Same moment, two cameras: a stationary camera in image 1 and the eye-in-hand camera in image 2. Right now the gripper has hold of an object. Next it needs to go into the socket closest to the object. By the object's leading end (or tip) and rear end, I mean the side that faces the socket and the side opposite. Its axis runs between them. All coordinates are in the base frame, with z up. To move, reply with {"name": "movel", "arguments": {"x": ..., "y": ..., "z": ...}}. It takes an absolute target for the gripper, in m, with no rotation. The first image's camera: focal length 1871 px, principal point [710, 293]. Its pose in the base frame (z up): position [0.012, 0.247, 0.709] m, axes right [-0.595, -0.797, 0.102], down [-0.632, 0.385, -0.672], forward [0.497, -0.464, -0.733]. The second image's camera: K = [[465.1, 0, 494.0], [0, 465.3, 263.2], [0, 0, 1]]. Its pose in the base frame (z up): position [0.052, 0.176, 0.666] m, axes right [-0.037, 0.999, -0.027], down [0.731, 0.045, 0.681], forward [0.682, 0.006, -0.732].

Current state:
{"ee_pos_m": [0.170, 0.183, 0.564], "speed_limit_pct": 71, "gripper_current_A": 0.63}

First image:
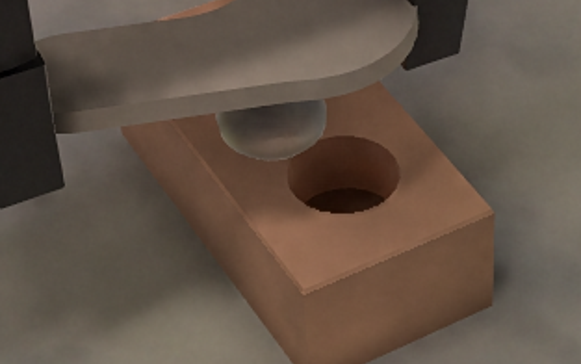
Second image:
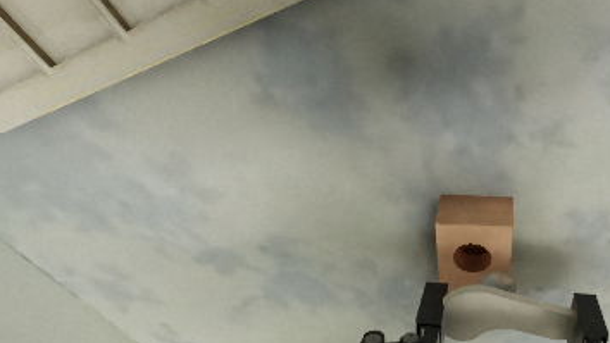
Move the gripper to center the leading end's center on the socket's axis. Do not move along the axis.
{"name": "movel", "arguments": {"x": 0.172, "y": 0.173, "z": 0.564}}

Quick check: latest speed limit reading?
71%
